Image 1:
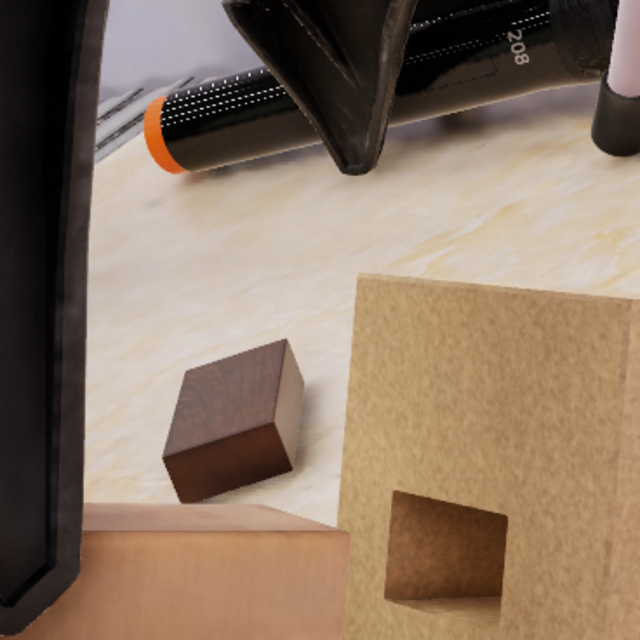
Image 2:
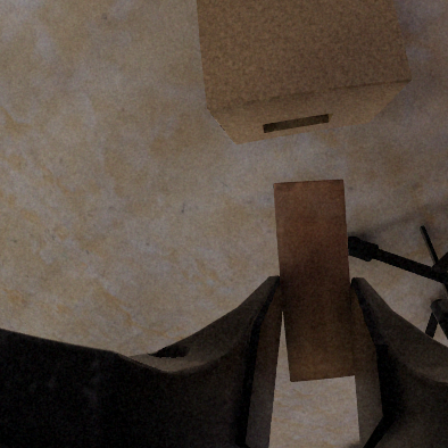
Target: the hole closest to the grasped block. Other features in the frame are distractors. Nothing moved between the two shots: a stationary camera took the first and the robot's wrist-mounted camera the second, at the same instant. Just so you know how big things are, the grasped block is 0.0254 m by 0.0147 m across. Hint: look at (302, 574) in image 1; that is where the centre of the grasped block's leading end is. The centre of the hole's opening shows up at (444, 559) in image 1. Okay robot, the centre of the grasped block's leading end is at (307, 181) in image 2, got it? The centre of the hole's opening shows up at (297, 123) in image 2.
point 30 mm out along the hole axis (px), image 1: (253, 563)
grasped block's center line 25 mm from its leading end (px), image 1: (119, 575)
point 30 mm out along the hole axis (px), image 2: (311, 201)
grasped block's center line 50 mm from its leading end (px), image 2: (316, 312)
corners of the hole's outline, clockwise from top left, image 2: (261, 124), (333, 113), (329, 122), (264, 133)
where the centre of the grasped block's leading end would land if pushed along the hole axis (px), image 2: (297, 124)
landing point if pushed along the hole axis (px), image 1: (443, 570)

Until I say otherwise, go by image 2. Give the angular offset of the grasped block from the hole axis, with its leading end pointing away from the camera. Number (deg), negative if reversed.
0

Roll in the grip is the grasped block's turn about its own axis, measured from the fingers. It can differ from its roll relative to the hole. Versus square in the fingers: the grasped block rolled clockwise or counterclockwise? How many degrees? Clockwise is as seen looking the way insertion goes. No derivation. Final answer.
clockwise, 6 deg

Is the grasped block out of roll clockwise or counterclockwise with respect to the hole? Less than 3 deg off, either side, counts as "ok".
ok

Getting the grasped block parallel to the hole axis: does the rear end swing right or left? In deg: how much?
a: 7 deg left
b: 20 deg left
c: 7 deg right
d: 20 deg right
c

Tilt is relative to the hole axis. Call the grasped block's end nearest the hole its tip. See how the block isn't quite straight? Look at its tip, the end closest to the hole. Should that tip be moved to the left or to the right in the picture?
Left

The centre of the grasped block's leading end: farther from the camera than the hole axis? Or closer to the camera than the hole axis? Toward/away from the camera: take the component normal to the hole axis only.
farther

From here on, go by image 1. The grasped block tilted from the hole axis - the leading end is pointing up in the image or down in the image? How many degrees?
down, 1 deg

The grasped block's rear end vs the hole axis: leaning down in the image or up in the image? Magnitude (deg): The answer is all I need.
up, 1 deg
